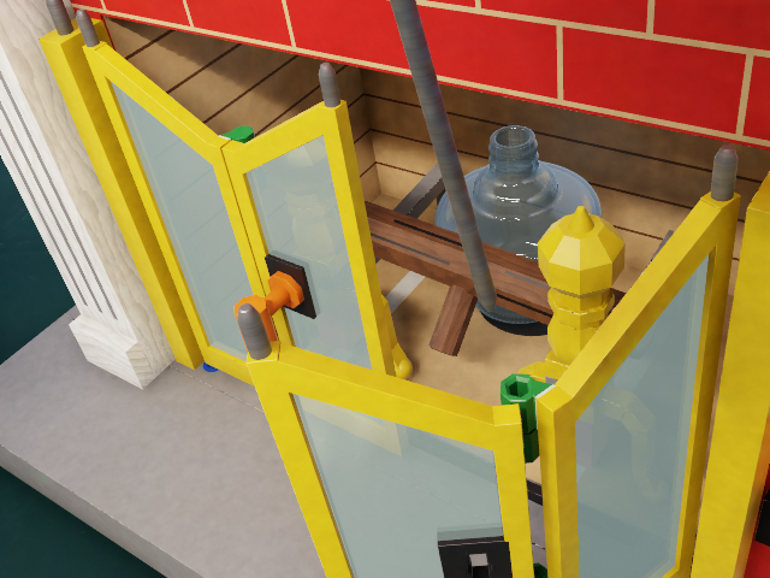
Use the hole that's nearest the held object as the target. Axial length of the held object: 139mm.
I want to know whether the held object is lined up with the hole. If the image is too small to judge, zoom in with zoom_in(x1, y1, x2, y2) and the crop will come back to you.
zoom_in(390, 180, 650, 440)
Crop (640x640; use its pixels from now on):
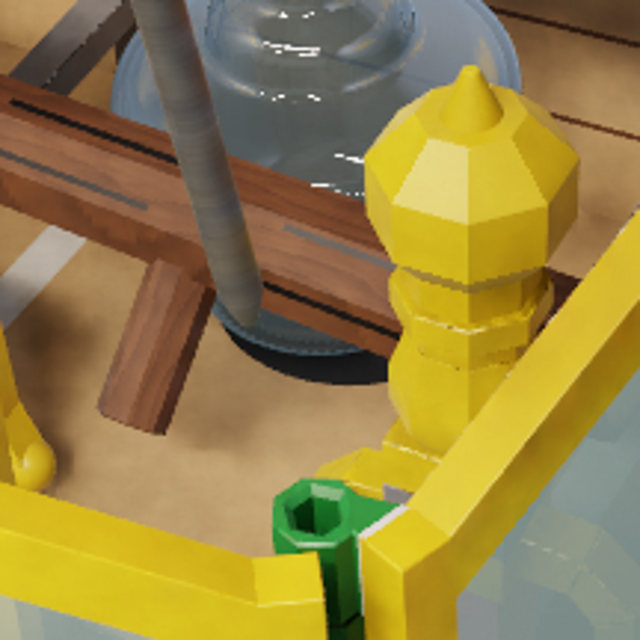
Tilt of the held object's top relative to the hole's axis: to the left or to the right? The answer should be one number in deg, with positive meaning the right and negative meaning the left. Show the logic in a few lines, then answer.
Leading end at [249, 321]
30 mm back along its center line: [175, 61]
If it were straight, that would be at [224, 42]
The difference has a component of 50.4 px to the left
At about 12.84 px/mm, that's 50.4 / 12.84 = 3.9 mm
Its top leans asin(3.9 / 30) = 7° that way, so its leading end points to the right
=> -7
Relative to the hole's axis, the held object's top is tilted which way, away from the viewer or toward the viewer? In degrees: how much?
3° toward
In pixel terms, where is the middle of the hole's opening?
[317, 510]
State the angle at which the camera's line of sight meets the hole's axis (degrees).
42
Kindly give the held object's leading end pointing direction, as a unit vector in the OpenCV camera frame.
[0.27, 0.69, 0.67]
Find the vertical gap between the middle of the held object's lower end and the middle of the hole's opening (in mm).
25.5
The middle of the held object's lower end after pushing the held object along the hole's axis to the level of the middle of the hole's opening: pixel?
[267, 517]
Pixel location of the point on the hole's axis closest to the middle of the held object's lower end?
[304, 314]
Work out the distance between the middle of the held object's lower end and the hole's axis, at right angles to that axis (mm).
4.8
